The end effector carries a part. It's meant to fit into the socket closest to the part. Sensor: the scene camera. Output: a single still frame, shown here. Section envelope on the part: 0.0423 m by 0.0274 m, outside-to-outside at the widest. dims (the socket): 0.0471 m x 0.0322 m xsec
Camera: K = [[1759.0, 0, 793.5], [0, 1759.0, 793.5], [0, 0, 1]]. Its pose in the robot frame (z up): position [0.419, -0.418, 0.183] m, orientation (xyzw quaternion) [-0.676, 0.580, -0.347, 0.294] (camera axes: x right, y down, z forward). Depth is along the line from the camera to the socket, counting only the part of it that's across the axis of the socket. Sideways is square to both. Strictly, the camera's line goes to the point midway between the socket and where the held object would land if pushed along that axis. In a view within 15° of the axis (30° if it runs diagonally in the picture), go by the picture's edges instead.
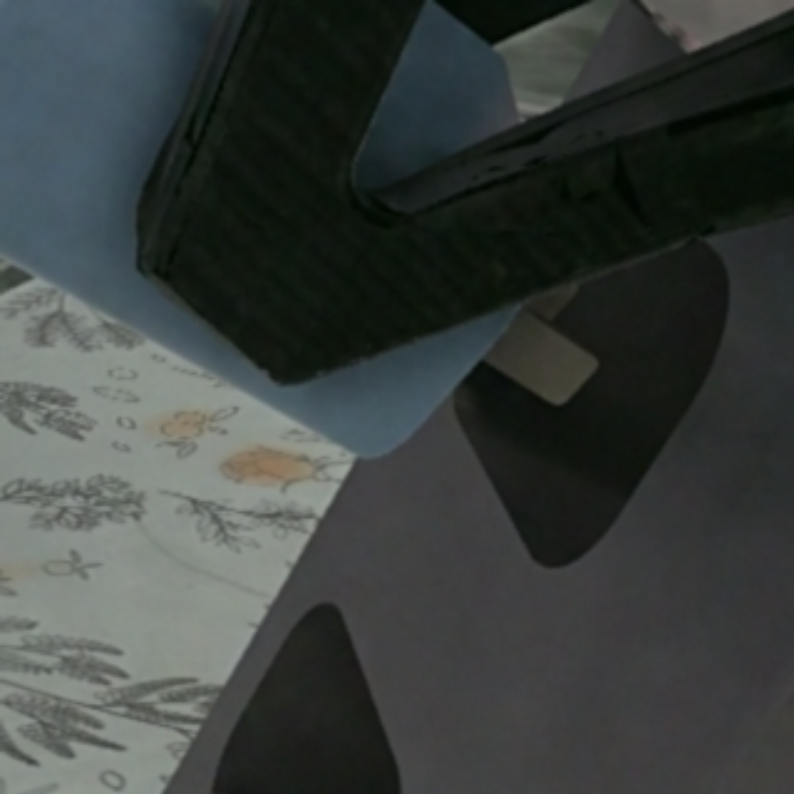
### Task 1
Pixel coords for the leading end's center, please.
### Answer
(570,342)
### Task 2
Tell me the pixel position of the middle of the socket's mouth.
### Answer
(576,346)
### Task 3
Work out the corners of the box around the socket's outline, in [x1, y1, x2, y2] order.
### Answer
[454, 144, 729, 565]
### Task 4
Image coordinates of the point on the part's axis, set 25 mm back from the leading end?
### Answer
(347,193)
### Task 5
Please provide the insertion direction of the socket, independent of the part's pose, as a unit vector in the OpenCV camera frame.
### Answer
[0.74, 0.27, 0.62]
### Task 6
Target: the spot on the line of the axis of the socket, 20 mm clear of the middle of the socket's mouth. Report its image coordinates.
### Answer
(391,248)
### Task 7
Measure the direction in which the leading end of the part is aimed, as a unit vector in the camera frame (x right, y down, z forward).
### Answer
[0.68, 0.35, 0.64]
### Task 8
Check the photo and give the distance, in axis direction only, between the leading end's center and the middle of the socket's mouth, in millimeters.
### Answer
0.6
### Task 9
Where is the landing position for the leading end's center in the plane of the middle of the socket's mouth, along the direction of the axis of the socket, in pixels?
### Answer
(576,345)
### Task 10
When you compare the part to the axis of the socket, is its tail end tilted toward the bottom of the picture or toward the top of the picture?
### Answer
up
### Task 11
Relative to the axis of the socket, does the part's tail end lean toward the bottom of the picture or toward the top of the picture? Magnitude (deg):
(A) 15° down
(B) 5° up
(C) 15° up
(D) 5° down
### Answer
B
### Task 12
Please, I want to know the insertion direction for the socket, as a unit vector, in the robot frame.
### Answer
[0.41, -0.78, -0.48]
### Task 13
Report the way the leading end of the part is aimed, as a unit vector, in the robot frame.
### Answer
[0.38, -0.73, -0.57]
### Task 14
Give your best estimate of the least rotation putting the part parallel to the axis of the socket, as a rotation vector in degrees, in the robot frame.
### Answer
[-5, -3, 0]
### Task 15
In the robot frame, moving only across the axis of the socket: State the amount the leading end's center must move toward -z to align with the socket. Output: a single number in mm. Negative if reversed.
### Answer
0.0
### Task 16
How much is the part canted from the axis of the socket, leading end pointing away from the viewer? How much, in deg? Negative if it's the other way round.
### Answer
1
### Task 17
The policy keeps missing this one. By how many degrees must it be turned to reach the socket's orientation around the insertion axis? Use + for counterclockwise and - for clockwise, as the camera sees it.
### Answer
13°
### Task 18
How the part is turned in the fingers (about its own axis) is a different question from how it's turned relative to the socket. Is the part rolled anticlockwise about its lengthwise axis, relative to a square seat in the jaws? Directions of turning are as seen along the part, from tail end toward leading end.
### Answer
no
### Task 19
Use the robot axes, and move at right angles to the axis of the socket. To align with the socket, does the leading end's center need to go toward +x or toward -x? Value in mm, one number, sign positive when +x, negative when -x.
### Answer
-0.1
